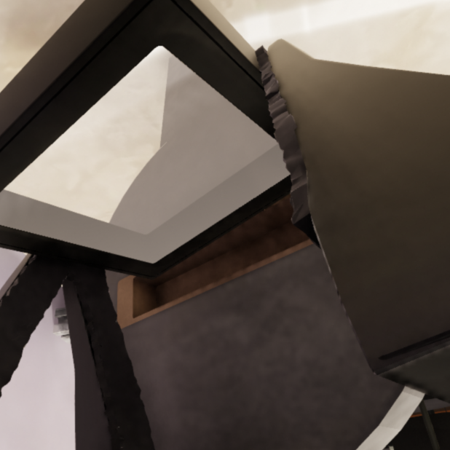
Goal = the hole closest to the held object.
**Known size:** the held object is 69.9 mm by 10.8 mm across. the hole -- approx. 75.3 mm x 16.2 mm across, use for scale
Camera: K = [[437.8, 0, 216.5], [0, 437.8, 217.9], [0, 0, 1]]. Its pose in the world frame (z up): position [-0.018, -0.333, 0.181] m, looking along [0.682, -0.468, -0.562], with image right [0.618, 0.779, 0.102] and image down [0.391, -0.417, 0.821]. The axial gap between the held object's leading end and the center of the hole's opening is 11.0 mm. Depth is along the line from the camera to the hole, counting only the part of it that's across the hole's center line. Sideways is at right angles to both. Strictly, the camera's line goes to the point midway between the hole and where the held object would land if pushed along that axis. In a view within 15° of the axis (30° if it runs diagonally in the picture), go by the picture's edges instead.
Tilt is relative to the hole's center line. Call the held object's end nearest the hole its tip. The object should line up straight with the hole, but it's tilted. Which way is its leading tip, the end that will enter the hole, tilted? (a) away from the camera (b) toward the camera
a
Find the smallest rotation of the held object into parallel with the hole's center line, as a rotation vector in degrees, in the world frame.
[0, -10, 1]
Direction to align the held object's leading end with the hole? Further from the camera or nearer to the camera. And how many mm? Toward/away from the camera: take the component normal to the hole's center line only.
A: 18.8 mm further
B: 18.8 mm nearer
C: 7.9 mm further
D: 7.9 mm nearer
C
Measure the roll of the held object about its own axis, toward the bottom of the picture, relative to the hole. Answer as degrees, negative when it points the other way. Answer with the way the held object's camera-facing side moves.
-6
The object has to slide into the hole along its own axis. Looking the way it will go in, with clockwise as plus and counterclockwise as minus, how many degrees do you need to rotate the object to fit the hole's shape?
+6°
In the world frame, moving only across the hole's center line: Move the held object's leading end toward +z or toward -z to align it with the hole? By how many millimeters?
4.7 mm +z
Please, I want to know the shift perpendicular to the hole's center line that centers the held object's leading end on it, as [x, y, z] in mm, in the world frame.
[0.0, -17.1, 4.7]
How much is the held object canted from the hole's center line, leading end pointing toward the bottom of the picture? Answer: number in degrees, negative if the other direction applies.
-6
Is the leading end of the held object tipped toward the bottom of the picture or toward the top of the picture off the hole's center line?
Up
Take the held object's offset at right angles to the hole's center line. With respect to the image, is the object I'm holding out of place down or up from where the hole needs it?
up
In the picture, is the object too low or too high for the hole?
It's too high in the picture.
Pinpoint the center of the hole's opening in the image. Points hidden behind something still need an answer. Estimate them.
[212, 259]
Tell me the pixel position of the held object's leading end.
[232, 211]
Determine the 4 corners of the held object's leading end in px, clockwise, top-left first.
[146, 251], [328, 128], [345, 159], [153, 280]
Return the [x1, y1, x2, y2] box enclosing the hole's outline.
[132, 187, 322, 318]
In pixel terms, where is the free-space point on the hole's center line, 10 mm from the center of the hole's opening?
[192, 248]
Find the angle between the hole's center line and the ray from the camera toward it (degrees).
45
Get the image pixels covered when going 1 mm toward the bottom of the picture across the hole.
3.1
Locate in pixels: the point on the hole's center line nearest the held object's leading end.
[190, 247]
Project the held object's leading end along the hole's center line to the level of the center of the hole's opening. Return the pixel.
[253, 225]
